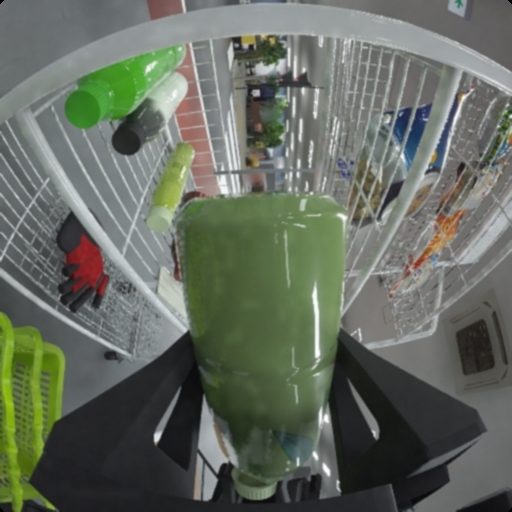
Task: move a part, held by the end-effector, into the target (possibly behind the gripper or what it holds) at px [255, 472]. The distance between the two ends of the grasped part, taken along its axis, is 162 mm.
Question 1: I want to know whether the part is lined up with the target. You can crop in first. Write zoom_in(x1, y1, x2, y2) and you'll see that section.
zoom_in(150, 292, 370, 512)
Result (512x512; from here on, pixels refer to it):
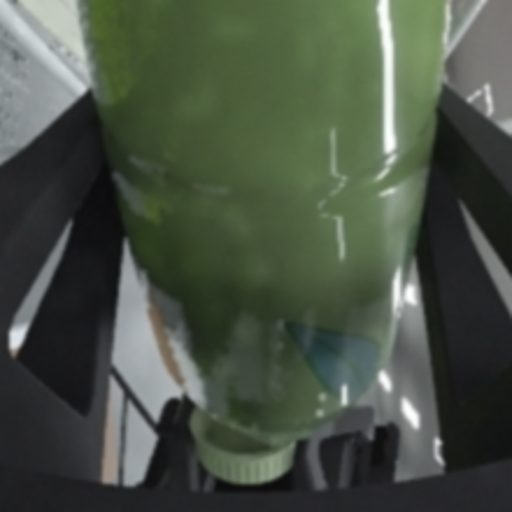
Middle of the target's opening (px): (246, 419)
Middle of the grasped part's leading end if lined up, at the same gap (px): (245, 407)
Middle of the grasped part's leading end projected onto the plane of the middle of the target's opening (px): (278, 418)
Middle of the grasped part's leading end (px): (278, 406)
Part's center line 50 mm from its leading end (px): (275, 318)
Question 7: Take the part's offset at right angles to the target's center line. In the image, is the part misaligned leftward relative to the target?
No
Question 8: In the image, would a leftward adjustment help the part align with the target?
Yes
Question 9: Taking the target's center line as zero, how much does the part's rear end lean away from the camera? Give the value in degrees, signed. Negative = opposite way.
-15
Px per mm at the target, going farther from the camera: 2.4
